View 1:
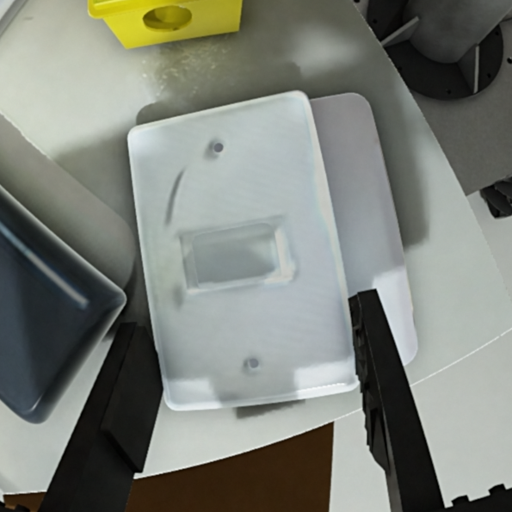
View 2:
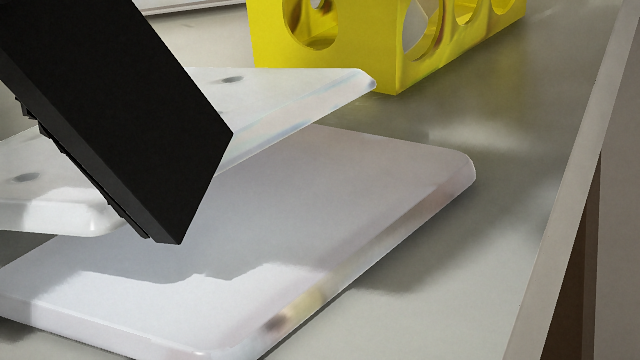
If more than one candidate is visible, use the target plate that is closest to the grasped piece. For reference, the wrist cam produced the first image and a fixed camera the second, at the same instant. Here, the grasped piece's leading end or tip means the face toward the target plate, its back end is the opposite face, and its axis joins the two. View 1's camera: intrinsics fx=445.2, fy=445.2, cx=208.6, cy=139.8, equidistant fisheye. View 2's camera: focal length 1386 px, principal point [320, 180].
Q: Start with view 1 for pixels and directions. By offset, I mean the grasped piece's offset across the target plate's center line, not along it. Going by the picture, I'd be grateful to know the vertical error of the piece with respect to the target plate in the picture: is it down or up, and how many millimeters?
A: Down, 3.8 mm

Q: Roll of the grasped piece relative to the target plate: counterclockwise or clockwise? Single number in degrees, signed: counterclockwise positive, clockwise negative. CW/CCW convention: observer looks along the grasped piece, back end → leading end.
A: 0
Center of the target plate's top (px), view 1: [318, 242]
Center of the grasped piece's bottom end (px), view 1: [238, 254]
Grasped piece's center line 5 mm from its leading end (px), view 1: [235, 254]
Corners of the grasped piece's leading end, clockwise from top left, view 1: [128, 129], [306, 89], [361, 387], [167, 408]
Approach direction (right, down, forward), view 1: [0.09, 0.25, 0.96]
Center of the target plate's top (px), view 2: [246, 212]
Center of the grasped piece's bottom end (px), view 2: [143, 148]
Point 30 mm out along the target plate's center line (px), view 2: [237, 92]
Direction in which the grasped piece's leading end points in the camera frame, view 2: [0.16, 0.94, 0.31]
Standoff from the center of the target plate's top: 10.3 mm
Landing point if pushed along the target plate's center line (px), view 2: [147, 187]
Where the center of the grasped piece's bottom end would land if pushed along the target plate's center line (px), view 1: [238, 254]

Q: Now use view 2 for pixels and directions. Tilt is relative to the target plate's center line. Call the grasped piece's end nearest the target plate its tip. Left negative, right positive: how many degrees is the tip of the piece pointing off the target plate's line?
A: 6°

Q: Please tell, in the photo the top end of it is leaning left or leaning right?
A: left
